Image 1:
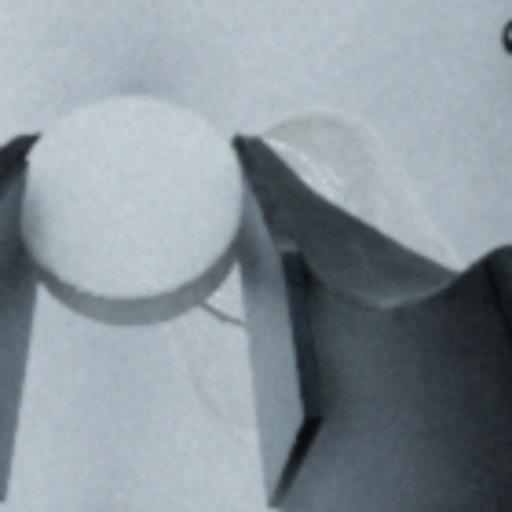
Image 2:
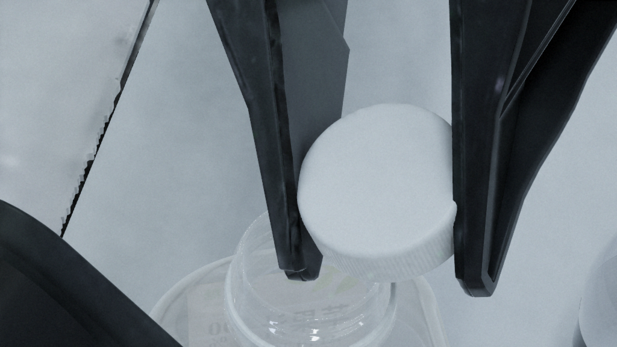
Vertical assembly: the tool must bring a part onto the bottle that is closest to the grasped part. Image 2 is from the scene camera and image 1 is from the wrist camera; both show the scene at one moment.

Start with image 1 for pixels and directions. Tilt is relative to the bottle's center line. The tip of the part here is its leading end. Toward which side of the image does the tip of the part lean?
Left

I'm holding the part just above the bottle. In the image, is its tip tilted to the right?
No

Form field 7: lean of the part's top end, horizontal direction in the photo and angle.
Right, 15.2°

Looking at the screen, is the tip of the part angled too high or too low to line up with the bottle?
Too low

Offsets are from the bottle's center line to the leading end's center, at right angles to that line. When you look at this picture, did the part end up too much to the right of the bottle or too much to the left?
left

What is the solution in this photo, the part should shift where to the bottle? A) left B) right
B

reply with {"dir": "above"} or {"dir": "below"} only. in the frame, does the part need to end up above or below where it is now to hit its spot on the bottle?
{"dir": "above"}
